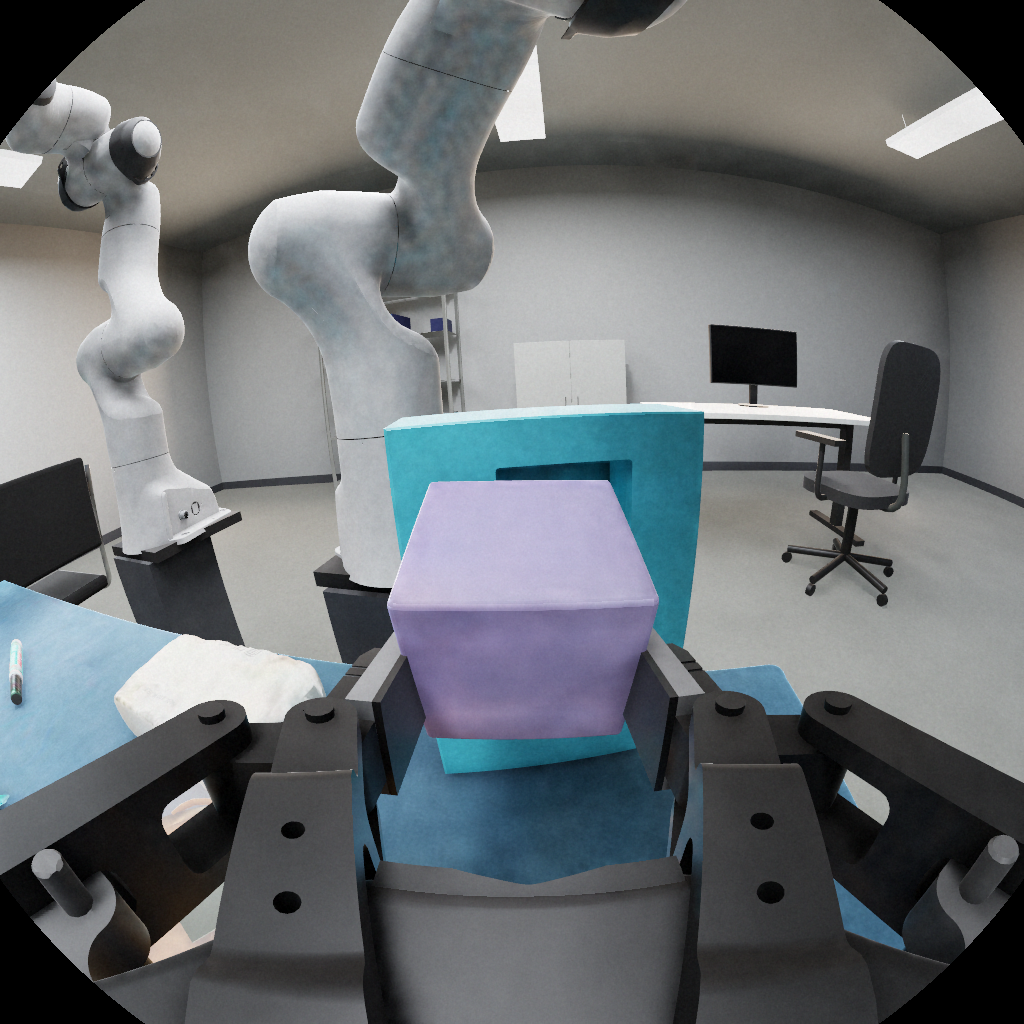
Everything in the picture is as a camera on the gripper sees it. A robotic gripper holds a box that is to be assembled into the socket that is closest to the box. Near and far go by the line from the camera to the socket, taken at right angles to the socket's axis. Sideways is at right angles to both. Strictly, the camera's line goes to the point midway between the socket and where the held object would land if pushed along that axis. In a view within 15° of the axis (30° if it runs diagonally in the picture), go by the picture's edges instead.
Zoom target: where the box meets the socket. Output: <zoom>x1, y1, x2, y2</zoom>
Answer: <zoom>330, 360, 790, 820</zoom>
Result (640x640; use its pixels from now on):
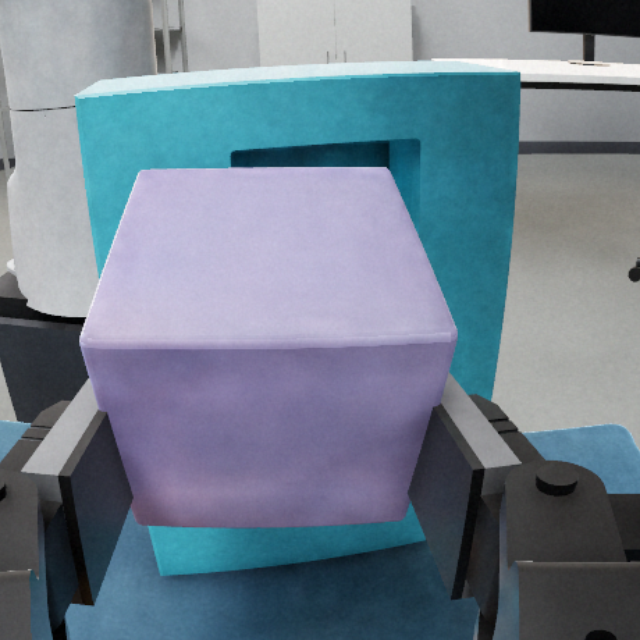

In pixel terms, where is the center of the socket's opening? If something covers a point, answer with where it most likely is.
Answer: (330, 235)

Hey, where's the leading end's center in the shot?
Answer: (264, 267)

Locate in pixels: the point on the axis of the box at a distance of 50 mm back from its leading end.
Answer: (268, 453)

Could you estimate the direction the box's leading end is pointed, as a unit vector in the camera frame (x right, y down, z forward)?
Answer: [0.00, -0.52, 0.86]

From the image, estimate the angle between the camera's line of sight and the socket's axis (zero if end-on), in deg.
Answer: 24 degrees

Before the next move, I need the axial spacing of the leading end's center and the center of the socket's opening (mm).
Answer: 29.9 mm

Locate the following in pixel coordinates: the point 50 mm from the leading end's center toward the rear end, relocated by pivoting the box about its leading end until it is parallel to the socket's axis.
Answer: (305, 396)

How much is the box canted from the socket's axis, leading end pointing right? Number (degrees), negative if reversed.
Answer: 11

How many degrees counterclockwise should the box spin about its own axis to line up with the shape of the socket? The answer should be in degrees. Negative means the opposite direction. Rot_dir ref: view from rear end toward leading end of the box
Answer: 1

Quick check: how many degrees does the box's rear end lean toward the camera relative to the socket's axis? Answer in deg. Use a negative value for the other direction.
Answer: -10

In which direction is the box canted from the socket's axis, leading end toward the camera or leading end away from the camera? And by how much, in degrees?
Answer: toward, 10 degrees

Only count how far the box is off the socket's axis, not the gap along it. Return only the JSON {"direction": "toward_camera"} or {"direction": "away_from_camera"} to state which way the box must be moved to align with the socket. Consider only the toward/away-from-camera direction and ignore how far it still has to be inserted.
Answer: {"direction": "away_from_camera"}

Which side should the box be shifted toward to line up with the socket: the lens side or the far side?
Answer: the far side
